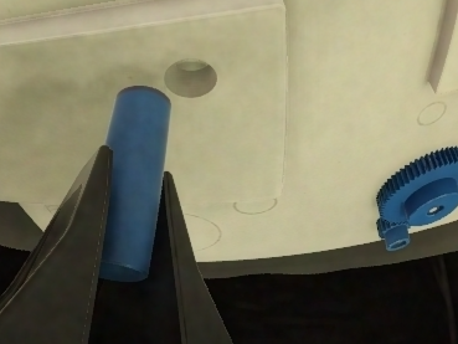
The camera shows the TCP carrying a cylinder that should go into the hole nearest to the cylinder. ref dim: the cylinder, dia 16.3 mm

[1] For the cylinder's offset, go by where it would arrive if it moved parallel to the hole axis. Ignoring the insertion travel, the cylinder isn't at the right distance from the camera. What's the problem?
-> It's too close to the camera.

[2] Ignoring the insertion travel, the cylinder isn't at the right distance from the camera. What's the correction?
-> Move it farther from the camera.

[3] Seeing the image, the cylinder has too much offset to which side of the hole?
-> The left

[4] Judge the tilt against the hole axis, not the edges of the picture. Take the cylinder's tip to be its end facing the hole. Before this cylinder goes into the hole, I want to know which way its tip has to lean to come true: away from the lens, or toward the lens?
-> Away from the lens

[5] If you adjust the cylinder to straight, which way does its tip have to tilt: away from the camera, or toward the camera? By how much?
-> Away from the camera, 4 degrees

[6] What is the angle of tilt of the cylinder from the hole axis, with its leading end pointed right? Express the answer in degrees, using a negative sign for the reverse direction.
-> +1

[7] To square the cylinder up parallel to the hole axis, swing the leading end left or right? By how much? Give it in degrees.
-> 1° left

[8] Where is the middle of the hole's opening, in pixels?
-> [190, 79]

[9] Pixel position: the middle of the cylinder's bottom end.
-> [143, 103]

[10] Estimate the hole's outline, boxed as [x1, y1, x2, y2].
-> [164, 59, 216, 98]

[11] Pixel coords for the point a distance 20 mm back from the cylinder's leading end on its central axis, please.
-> [132, 163]

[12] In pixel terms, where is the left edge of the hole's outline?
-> [164, 77]

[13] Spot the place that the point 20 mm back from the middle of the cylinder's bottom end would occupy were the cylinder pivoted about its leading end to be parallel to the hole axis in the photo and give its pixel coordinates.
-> [134, 160]

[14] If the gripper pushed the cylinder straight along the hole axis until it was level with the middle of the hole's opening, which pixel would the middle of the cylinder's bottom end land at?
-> [148, 67]
